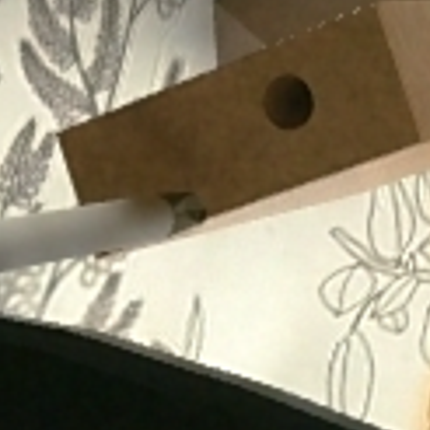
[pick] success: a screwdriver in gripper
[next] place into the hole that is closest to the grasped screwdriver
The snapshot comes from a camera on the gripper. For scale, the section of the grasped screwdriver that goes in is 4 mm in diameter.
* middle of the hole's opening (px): (288, 102)
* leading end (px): (202, 209)
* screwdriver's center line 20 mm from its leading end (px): (82, 230)
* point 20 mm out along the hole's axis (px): (174, 118)
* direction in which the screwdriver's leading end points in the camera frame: [0.49, -0.08, 0.87]
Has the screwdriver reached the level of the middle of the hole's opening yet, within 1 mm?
no
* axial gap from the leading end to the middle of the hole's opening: 3 mm
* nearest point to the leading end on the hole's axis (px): (271, 104)
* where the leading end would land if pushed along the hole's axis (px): (220, 205)
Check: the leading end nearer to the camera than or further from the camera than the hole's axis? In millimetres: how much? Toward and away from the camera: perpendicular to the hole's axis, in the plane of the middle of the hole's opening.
further, 9 mm
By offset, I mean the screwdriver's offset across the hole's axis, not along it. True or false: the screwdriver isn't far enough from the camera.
False
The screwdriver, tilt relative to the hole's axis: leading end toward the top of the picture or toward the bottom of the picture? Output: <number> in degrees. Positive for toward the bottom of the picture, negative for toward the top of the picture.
1
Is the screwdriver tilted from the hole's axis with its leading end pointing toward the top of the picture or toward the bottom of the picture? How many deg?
down, 1°
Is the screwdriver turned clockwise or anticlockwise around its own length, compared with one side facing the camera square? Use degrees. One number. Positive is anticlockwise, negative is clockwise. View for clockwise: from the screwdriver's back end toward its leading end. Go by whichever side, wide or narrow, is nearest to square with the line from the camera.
8
